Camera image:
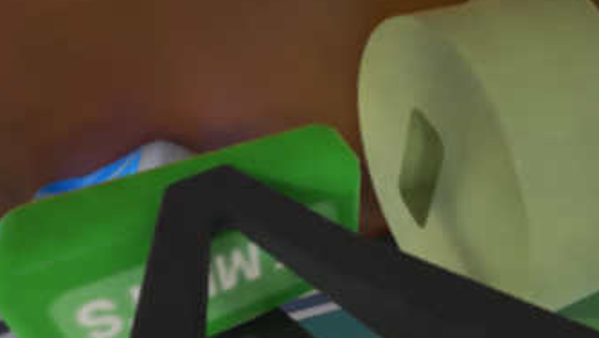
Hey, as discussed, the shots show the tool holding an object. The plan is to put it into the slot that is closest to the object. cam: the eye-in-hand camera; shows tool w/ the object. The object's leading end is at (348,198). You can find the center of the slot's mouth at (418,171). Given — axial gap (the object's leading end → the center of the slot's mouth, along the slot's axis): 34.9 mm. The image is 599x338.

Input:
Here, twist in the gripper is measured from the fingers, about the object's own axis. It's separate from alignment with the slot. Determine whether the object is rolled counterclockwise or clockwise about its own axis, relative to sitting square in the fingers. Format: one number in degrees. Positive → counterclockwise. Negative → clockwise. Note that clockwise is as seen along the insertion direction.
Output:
7
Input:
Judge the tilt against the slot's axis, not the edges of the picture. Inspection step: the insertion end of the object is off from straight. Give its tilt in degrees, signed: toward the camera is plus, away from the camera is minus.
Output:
-5°
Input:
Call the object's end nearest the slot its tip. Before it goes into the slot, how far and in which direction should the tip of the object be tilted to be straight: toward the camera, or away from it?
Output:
5° toward the camera
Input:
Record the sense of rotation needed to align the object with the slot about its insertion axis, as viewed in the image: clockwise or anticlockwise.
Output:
clockwise
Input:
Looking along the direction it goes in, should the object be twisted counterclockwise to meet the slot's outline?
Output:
No.
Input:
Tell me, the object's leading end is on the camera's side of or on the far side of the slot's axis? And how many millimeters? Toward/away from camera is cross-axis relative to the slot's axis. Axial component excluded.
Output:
26 mm to the camera's side
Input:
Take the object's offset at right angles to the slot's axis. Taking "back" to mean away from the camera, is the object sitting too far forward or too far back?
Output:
too far forward
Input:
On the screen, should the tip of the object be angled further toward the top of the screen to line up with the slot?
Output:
No
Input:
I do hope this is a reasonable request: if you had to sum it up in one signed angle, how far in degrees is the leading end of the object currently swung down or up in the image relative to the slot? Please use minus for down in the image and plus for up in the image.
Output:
+2°
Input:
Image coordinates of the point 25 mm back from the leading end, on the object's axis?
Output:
(265,228)
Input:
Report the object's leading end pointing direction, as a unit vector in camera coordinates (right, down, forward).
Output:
[0.90, -0.24, 0.38]
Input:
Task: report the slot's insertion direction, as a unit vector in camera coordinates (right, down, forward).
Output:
[0.93, -0.23, 0.29]
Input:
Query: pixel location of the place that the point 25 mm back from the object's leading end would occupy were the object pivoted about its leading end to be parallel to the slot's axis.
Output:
(263,224)
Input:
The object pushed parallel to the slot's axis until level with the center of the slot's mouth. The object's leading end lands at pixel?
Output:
(452,165)
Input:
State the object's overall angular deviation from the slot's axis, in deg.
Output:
5
